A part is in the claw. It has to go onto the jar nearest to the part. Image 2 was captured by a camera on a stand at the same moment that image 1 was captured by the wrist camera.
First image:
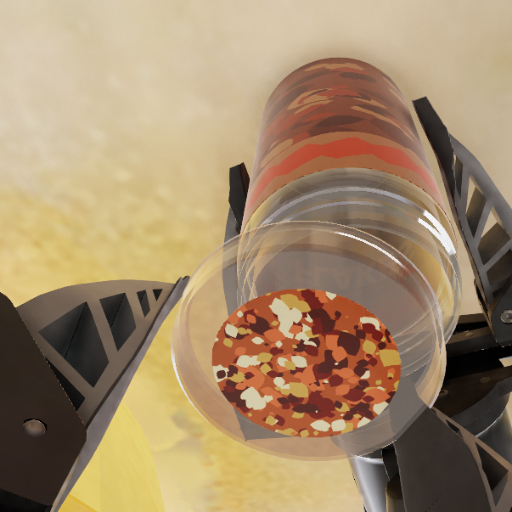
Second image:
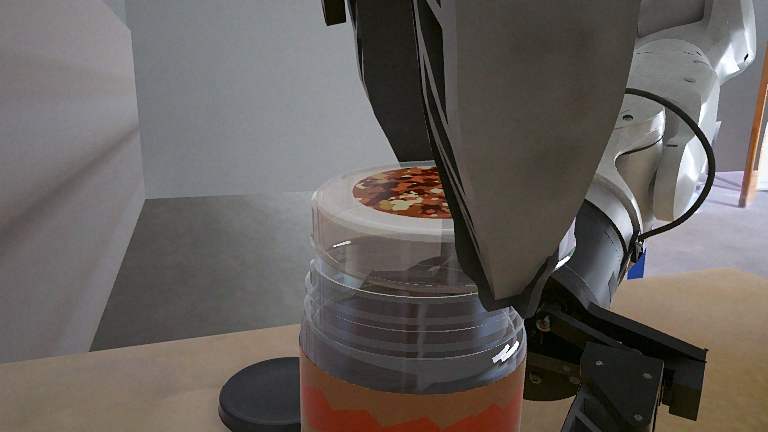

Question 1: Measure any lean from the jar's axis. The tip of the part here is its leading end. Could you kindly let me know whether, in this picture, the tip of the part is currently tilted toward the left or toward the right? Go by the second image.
The tip is tilted toward the right.

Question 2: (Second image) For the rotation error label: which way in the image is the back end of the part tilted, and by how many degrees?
Left, 2°

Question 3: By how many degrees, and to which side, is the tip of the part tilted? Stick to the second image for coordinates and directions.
2° to the right

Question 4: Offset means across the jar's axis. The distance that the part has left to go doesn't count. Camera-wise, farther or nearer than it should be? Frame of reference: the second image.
Nearer

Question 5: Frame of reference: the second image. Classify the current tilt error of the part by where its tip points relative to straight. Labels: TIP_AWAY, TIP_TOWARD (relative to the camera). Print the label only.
TIP_AWAY

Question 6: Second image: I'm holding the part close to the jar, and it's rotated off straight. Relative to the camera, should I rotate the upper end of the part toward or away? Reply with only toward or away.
away

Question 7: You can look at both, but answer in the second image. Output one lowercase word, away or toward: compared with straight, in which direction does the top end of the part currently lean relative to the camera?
toward

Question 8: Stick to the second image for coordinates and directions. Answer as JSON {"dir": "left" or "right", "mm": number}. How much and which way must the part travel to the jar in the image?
{"dir": "left", "mm": 6.5}

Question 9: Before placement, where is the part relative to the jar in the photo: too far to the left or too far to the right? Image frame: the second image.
It's too far to the right.

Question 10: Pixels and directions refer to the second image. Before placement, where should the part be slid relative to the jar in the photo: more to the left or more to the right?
It should be slid more to the left.
